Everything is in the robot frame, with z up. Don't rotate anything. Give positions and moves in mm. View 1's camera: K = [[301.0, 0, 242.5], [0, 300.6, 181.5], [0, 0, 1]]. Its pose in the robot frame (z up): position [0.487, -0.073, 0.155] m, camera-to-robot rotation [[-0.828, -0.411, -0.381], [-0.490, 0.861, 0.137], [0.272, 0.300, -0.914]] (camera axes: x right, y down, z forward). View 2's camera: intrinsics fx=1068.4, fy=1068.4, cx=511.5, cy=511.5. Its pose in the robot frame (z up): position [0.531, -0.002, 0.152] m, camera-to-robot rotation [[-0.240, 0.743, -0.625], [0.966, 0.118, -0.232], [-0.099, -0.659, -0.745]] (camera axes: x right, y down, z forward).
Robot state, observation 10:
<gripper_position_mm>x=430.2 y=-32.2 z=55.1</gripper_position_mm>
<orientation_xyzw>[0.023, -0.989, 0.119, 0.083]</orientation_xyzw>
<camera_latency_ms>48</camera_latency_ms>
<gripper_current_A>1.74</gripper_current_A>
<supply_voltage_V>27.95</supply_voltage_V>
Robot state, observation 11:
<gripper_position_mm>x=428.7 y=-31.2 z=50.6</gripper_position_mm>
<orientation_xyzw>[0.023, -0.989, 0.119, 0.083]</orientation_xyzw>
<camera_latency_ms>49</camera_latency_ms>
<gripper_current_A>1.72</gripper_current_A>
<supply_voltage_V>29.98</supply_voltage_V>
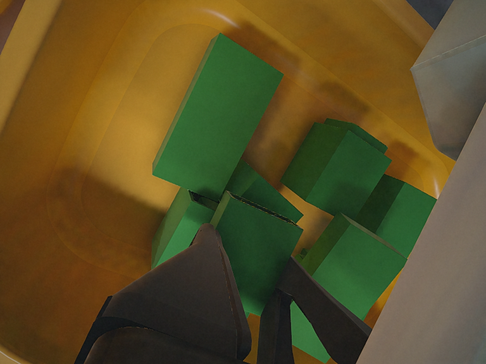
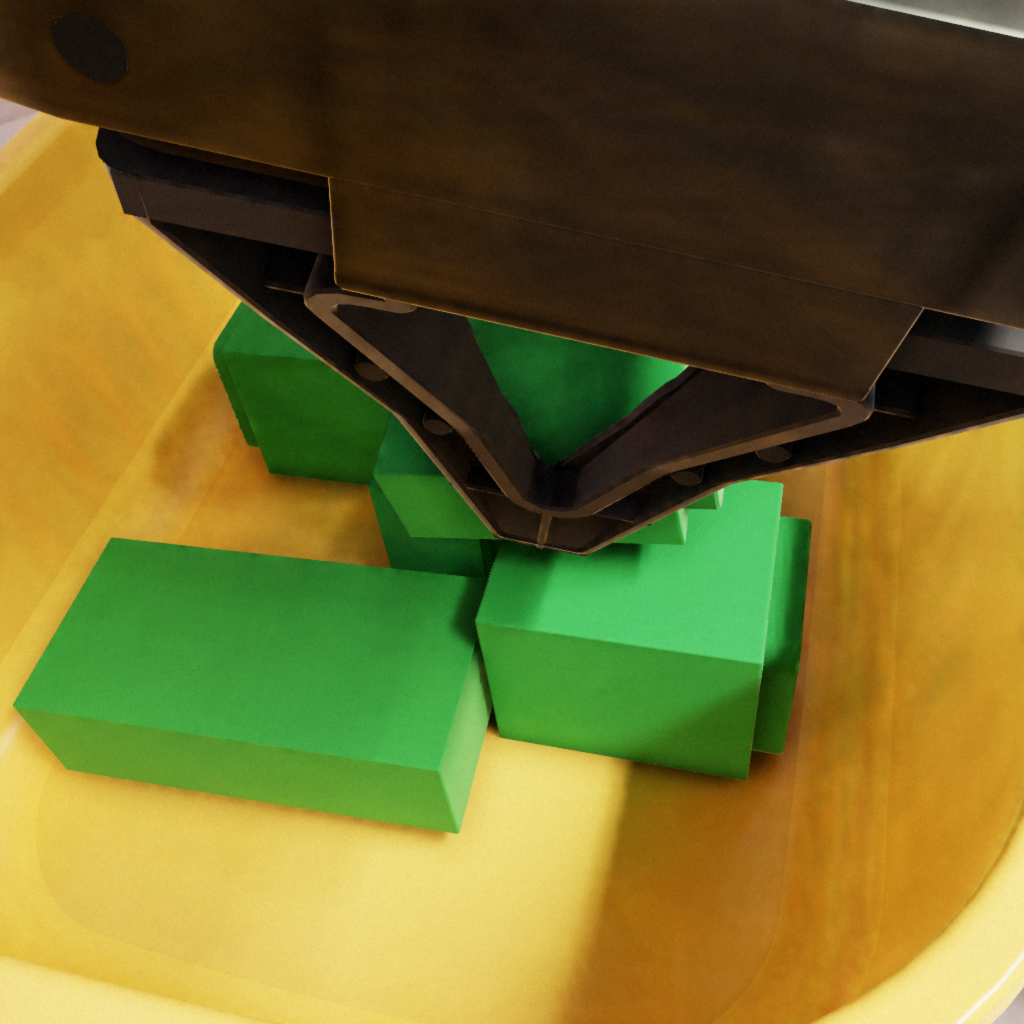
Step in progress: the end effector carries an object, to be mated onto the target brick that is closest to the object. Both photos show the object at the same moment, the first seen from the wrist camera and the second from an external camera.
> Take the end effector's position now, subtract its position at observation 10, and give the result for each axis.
x=-1.5 y=1.0 z=-4.5

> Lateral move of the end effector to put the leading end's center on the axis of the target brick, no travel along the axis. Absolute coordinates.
x=438.2 y=-19.1 z=50.6

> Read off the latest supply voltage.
29.98 V
